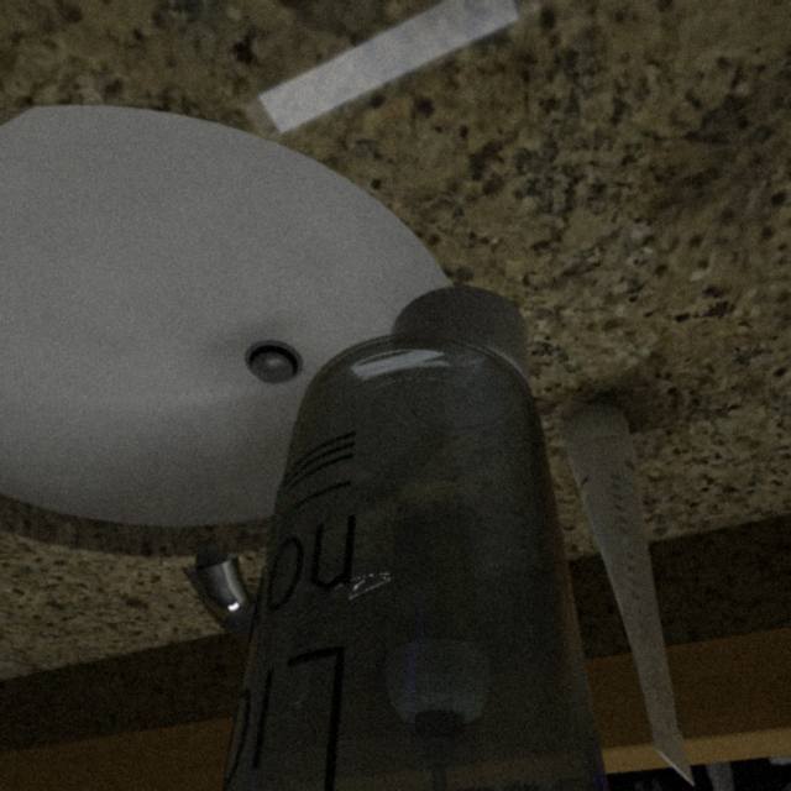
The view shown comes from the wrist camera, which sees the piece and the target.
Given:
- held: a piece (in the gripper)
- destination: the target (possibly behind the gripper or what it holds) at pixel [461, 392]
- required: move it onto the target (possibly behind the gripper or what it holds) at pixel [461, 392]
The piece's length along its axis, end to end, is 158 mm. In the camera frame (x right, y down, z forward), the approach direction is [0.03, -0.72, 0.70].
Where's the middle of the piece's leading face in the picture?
(417, 417)
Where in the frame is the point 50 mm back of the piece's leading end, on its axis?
(417, 615)
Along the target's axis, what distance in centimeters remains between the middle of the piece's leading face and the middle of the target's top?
1.1 cm
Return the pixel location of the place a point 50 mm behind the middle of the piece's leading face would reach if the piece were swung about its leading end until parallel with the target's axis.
(416, 616)
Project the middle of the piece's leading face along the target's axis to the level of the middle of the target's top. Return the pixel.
(418, 384)
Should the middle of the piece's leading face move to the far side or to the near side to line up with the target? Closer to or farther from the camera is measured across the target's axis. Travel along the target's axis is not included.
Far side
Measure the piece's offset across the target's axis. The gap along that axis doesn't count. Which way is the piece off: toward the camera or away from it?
Toward the camera, 3 mm.
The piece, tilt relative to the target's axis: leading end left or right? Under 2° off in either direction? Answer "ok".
ok
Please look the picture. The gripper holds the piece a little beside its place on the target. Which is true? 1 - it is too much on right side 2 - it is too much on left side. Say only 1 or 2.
2
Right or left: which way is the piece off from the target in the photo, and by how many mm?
Left, 11 mm
